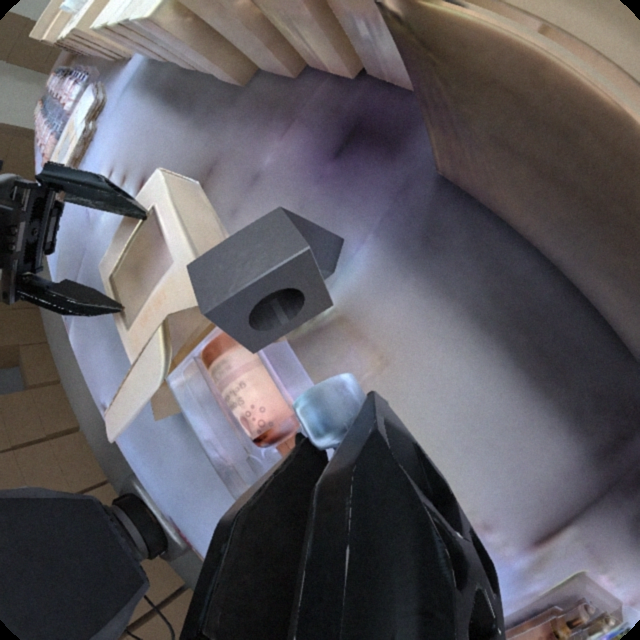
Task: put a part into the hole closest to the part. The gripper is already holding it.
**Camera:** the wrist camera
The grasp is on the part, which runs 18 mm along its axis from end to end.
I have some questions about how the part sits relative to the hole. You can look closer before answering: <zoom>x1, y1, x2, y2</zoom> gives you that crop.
<zoom>120, 220, 390, 490</zoom>
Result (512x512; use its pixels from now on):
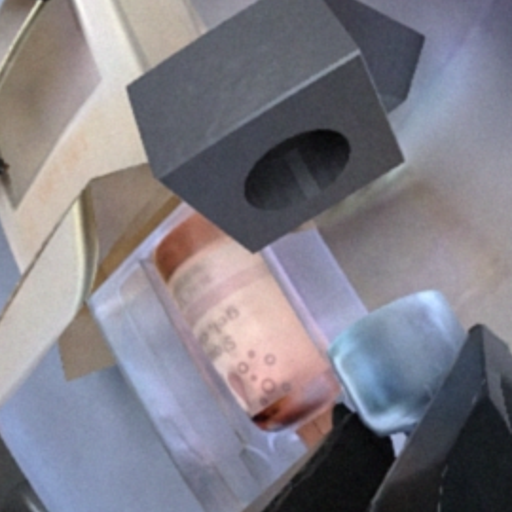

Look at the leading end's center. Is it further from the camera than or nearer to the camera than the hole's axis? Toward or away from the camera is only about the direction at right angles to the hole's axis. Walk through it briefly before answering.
Leading end at (385, 325), hole at (298, 172)
Gap along the axis ≈ 30.5 mm
Pushed straight in, it lands at (291, 156)
Its miss has a component of 16.7 px nearer to the camera
Scale that way ≈ 3.54 px/mm
Offset = 16.7 / 3.54 = 4.7 mm
=> Nearer

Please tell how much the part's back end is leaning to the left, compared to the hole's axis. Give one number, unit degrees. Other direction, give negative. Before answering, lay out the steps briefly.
Leading end at (385, 325)
10 mm back along its center line: (421, 391)
If it were straight, that would be at (422, 391)
The difference has a component of 1.0 px to the left
At about 7.95 px/mm, that's 1.0 / 7.95 = 0.1 mm
Its back end leans asin(0.1 / 10) = 1° that way, so its leading end points to the right
=> 1

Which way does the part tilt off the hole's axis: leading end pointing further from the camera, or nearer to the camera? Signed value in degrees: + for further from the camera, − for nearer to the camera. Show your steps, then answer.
If it were straight, the part would be seen about 74° from end-on
It's seen about 74° from end-on
Its back end leans 74 - 74 = 0°
=> 0

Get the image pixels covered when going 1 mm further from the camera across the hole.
3.4

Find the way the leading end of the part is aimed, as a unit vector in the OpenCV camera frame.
[-0.46, -0.75, 0.48]

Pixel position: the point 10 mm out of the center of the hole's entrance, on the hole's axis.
(324, 220)

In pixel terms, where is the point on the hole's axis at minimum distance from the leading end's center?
(388, 334)
